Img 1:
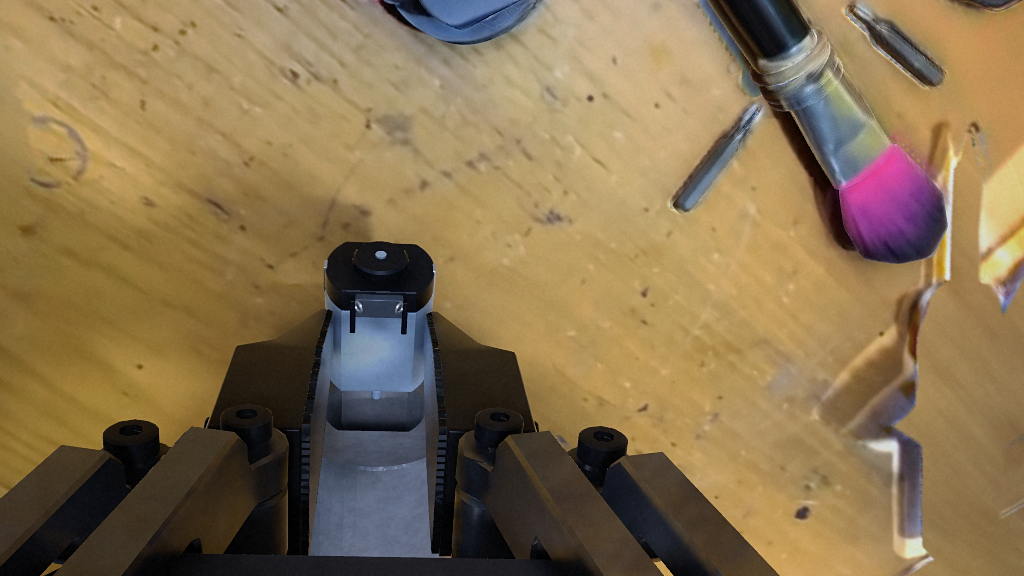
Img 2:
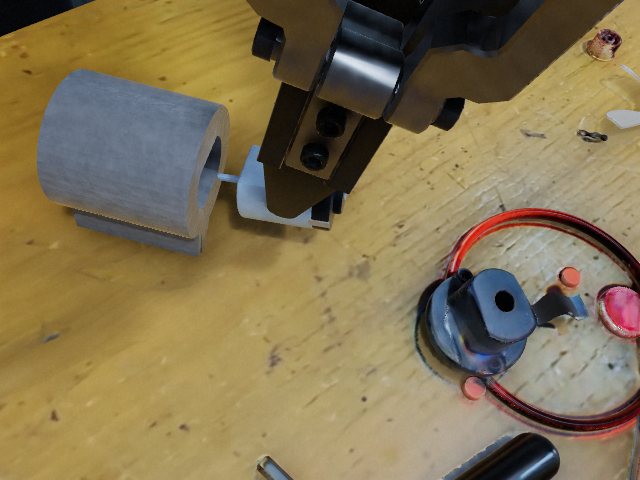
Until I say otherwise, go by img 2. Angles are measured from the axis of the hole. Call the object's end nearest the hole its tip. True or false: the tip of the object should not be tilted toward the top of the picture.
False
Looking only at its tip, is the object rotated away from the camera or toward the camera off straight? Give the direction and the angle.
Away from the camera, 7°
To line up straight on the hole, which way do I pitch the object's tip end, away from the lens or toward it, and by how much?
Toward the lens, 7°
